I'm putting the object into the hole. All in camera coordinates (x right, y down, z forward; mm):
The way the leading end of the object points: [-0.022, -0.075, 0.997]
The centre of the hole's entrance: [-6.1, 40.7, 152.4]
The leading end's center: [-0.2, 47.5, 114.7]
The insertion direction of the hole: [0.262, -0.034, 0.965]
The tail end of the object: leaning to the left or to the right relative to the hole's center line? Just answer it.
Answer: Right
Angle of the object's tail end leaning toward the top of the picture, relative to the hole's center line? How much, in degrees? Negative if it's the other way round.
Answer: -2
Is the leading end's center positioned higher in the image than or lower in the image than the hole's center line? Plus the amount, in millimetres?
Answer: 6 mm lower
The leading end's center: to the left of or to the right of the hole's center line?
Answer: Right
